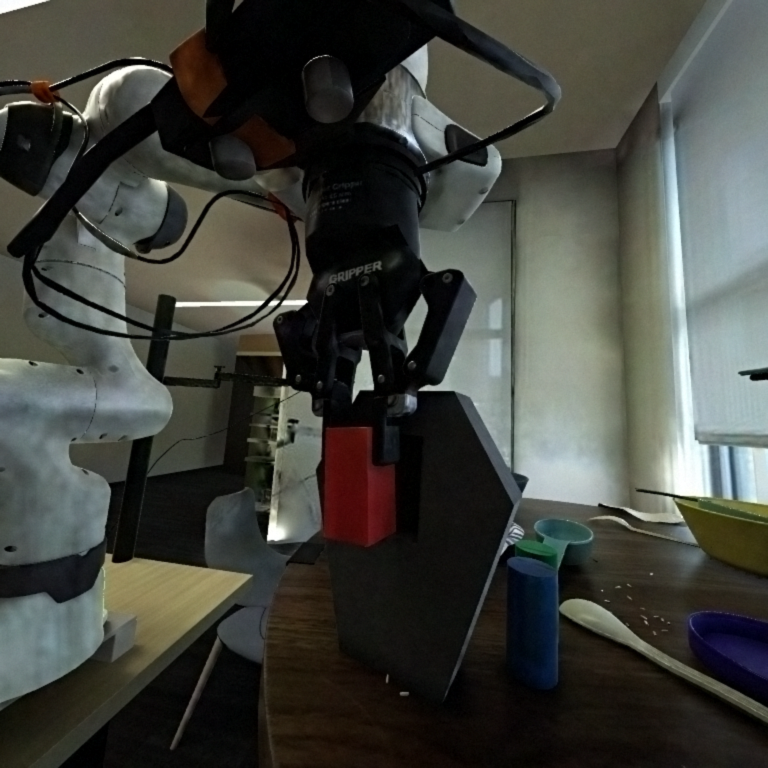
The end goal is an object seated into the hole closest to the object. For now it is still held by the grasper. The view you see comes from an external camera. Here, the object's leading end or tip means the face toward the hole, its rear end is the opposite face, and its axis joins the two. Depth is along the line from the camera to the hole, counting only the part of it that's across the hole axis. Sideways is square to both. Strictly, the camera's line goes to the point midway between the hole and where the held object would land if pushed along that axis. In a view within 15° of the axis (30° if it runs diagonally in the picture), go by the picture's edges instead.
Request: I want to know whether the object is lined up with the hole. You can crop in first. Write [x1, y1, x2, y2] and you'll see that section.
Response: [300, 370, 510, 580]
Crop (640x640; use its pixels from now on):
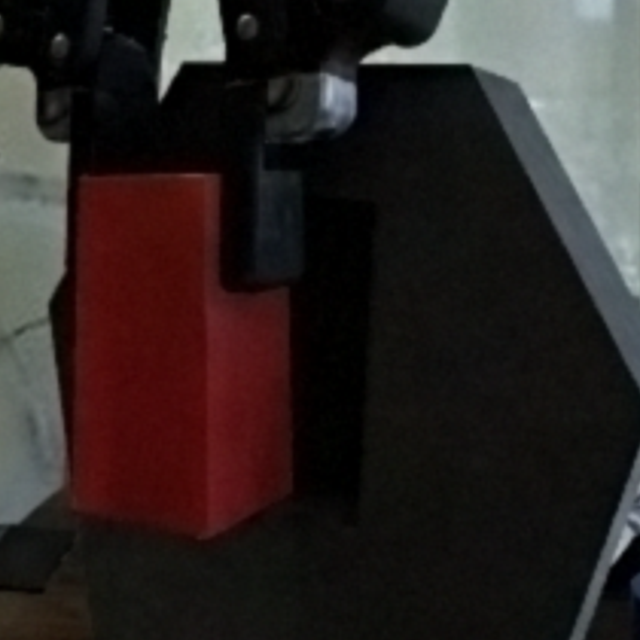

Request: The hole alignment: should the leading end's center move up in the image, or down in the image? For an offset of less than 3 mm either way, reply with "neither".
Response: Down

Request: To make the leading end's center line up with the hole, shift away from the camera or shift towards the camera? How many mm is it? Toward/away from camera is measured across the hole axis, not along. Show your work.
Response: Leading end at (227, 324), hole at (294, 348)
Gap along the axis ≈ 9.3 mm
Pushed straight in, it lands at (251, 319)
Its miss has a component of 36.1 px away from the camera
Scale that way ≈ 4.18 px/mm
Offset = 36.1 / 4.18 = 8.6 mm
Answer: Towards, 8.6 mm

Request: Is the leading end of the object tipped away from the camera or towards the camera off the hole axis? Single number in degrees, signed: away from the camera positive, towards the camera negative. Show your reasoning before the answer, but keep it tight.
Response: Leading end at (227, 324)
20 mm back along its center line: (167, 338)
If it were straight, that would be at (169, 336)
The difference has a component of 2.2 px away from the camera
At about 4.45 px/mm, that's 2.2 / 4.45 = 0.5 mm
Its rear end leans asin(0.5 / 20) = 1° that way, so its leading end points towards the camera
Answer: -1

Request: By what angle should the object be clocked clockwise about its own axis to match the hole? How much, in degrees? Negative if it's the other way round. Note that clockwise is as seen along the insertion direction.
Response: +5

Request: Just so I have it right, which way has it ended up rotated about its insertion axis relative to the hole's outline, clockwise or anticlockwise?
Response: Anticlockwise
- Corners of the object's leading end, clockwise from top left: (168, 176), (288, 173), (294, 492), (168, 470)
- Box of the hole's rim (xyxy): [218, 189, 375, 528]
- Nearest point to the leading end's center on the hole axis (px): (272, 355)
